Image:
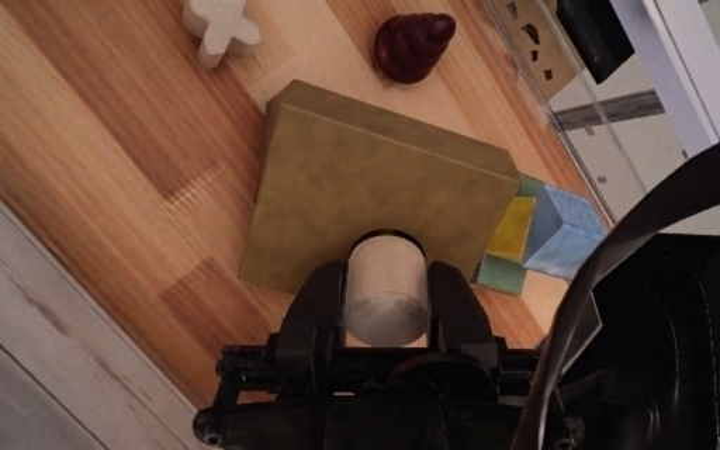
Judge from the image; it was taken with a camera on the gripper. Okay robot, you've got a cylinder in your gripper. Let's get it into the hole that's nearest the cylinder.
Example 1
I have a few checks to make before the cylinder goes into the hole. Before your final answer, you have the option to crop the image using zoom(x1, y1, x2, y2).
zoom(290, 140, 470, 320)
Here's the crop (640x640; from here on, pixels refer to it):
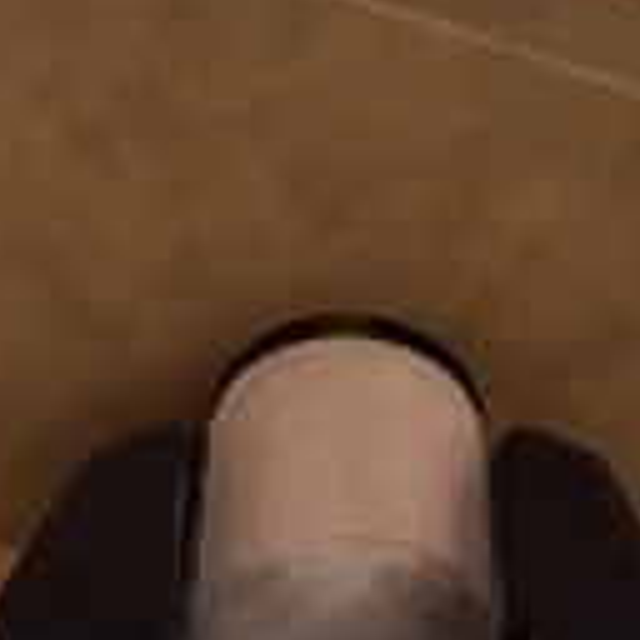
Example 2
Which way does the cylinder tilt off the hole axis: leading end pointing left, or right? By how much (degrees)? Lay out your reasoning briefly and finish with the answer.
Leading end at (345, 437)
20 mm back along its center line: (344, 571)
If it were straight, that would be at (341, 553)
The difference has a component of 4.2 px right
At about 10.09 px/mm, that's 4.2 / 10.09 = 0.4 mm
Its tail end leans asin(0.4 / 20) = 1° that way, so its leading end points left
So: left, 1°
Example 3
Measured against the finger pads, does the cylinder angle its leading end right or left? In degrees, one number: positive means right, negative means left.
0
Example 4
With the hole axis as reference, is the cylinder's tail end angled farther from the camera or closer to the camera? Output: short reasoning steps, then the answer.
Leading end at (345, 437)
20 mm back along its center line: (344, 571)
If it were straight, that would be at (341, 553)
The difference has a component of 18.6 px farther from the camera
At about 7.93 px/mm, that's 18.6 / 7.93 = 2.3 mm
Its tail end leans asin(2.3 / 20) = 7° that way, so its leading end points closer to the camera
So: farther
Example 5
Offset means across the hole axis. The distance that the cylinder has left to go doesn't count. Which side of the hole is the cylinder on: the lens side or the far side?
the lens side
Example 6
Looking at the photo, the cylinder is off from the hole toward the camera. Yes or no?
Yes
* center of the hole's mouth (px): (345, 431)
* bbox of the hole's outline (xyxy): [206, 313, 484, 541]
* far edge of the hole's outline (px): (341, 541)
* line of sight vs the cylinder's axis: 42°
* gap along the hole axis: 4.3 mm
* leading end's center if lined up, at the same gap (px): (344, 454)
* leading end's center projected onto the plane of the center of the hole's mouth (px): (345, 415)
